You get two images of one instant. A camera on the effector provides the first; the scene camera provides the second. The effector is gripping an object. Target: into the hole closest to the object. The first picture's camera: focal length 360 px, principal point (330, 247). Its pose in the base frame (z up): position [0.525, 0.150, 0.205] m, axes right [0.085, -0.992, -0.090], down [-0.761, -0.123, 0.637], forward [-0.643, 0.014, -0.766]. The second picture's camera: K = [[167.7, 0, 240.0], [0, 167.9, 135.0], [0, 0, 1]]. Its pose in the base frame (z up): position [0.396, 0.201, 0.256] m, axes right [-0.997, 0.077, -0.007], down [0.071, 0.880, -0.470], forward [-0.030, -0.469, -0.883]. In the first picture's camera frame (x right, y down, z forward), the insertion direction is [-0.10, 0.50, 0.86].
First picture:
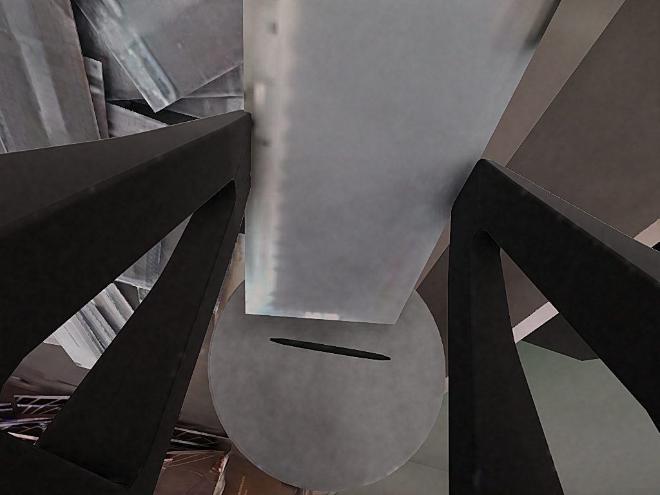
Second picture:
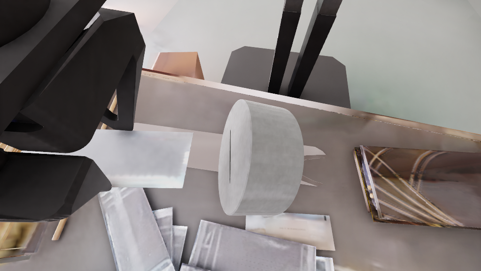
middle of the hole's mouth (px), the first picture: (330, 349)
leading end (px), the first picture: (322, 318)
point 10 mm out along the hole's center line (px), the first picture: (333, 342)
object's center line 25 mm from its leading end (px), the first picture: (335, 266)
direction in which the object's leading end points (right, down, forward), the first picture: [-0.16, 0.70, 0.70]
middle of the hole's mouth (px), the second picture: (230, 154)
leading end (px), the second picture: (188, 157)
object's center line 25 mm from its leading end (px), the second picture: (155, 156)
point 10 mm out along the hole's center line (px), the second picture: (218, 153)
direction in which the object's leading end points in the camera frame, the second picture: [1.00, 0.03, 0.05]
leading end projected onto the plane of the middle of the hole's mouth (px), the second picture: (230, 161)
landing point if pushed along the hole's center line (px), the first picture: (314, 345)
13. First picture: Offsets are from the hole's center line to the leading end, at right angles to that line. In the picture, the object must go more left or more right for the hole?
More right
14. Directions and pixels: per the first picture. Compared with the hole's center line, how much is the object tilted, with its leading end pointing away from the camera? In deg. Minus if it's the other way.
-15.4
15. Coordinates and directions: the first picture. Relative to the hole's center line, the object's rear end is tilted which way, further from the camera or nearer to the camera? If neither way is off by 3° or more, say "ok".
further
